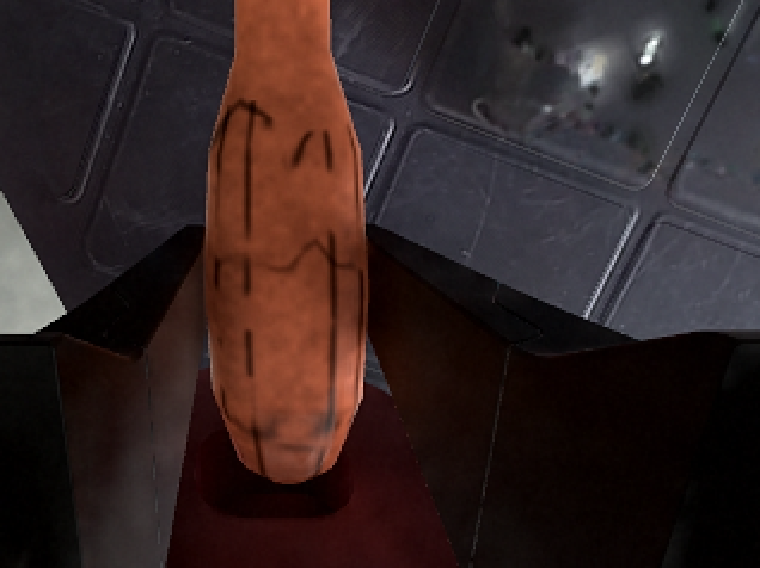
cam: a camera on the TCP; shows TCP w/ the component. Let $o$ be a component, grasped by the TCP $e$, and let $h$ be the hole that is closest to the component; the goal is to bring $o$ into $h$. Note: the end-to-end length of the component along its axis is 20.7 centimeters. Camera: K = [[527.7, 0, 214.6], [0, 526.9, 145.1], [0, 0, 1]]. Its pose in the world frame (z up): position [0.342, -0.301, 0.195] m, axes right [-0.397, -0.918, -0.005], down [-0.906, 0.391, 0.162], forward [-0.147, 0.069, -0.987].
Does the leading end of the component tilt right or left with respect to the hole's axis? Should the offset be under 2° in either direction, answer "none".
none
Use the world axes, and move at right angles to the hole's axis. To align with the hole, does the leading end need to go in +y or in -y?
+y
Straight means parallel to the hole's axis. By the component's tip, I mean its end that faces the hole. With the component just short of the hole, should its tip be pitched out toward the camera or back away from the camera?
Back away from the camera
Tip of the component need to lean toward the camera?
No
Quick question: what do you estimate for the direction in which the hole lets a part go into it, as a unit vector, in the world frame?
[-0.93, 0.37, 0.00]
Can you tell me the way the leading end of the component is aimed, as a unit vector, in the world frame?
[-0.93, 0.37, 0.05]
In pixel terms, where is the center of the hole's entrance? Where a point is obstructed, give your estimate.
(272, 466)
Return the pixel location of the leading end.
(286, 465)
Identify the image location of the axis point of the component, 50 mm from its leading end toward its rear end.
(284, 225)
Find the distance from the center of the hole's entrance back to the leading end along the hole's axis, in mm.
1.0 mm
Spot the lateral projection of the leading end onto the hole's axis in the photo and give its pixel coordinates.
(272, 461)
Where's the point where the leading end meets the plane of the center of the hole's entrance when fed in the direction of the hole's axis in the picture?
(286, 469)
